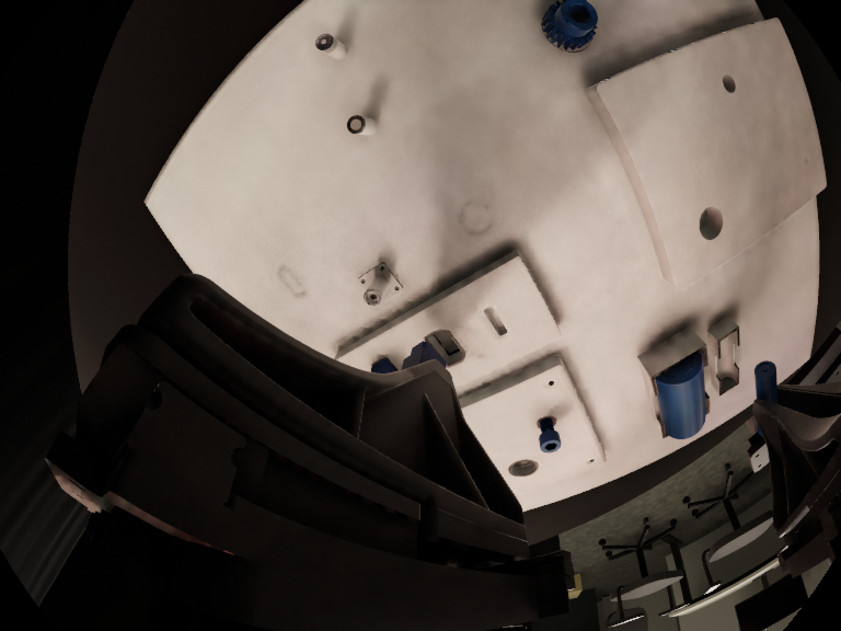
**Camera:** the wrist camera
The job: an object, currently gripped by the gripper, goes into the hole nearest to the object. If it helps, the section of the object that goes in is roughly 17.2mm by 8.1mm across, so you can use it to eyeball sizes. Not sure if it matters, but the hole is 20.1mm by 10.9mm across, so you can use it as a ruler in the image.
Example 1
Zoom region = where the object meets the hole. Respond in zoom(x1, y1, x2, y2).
zoom(390, 280, 500, 390)
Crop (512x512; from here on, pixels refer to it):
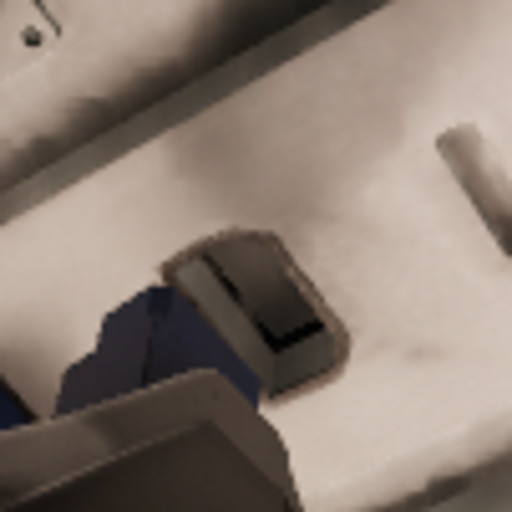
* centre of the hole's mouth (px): (262, 316)
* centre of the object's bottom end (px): (187, 353)
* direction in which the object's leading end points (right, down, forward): [0.11, -0.48, 0.87]
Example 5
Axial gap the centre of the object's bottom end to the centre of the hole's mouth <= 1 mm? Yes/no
no
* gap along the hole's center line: 13.7 mm
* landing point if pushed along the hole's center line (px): (198, 280)
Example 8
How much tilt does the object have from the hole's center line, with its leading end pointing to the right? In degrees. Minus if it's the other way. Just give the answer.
0
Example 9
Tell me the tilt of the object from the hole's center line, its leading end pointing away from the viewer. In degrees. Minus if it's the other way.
0
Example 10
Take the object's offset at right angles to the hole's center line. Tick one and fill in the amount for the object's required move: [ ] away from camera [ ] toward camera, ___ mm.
Away from camera, 3.6 mm
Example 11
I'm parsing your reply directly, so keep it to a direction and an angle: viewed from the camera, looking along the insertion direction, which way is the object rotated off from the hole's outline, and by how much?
counterclockwise 5°
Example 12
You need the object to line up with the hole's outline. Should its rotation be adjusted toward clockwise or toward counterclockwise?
It should be adjusted toward clockwise.
